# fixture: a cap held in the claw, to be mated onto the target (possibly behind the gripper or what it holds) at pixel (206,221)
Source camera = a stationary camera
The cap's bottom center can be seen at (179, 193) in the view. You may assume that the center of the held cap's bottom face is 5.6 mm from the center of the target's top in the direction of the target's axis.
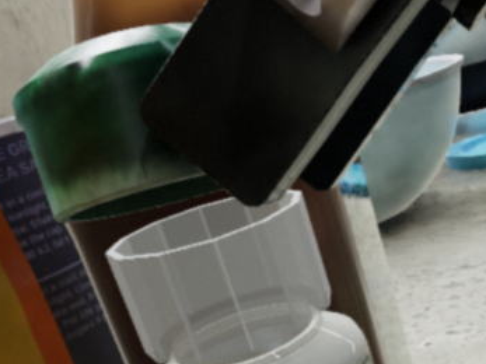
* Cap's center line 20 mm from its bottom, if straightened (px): (135, 70)
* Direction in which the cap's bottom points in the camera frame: [0.27, 0.95, 0.13]

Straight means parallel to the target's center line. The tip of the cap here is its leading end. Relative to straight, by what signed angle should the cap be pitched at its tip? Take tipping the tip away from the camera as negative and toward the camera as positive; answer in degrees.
-13°

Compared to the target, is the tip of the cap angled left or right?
Left.

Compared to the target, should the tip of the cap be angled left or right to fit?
Right.

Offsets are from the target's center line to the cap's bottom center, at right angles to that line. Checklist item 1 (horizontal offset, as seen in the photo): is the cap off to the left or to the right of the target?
Left

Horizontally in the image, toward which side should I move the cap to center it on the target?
The right.
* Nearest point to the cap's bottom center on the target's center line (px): (195, 189)
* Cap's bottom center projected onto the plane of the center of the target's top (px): (191, 225)
